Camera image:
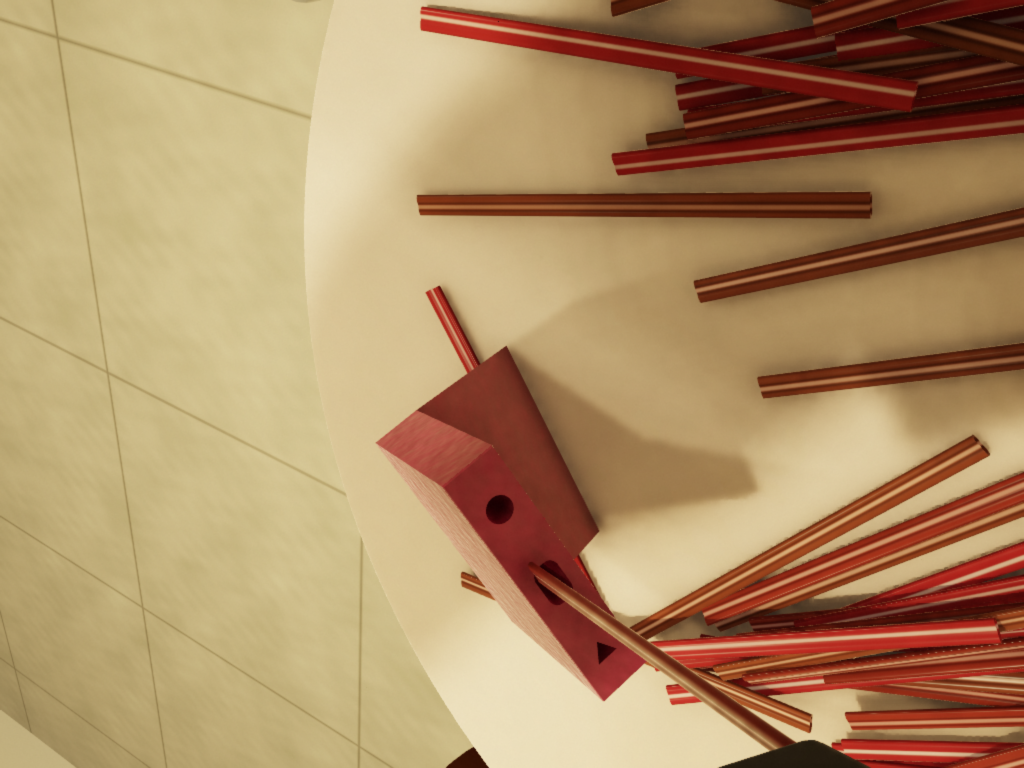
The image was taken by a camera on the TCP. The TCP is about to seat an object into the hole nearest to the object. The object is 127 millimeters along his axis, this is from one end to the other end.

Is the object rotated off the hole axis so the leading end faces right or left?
Right
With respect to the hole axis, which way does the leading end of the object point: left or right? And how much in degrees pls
Right, 5°
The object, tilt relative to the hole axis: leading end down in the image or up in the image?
Down
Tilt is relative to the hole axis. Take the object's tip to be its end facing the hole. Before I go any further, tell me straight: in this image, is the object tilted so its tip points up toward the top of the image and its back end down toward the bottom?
No
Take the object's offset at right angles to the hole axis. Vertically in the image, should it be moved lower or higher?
Lower
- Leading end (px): (537, 573)
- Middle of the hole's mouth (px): (553, 582)
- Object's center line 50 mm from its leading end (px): (630, 639)
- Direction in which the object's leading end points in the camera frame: [-0.29, -0.04, 0.96]
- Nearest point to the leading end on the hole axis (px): (555, 584)
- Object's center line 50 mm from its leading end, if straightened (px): (653, 656)
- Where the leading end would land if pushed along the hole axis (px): (535, 571)
